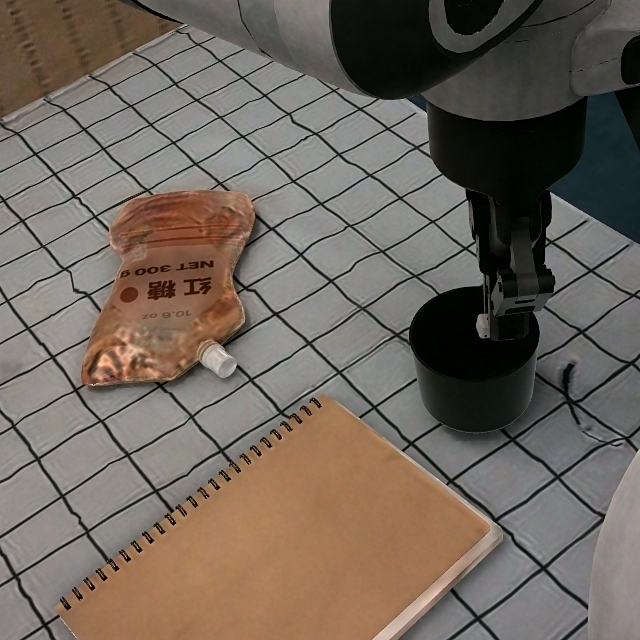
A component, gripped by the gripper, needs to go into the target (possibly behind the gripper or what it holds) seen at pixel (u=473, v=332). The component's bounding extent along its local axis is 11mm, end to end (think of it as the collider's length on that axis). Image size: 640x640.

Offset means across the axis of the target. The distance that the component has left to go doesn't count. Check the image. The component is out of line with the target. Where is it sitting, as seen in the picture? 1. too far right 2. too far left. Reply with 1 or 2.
1
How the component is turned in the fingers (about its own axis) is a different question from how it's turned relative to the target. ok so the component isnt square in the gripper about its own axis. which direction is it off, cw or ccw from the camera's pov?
ccw
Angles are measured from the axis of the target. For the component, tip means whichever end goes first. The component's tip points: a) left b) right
a
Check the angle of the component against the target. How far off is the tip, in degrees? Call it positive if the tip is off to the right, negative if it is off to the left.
-9°
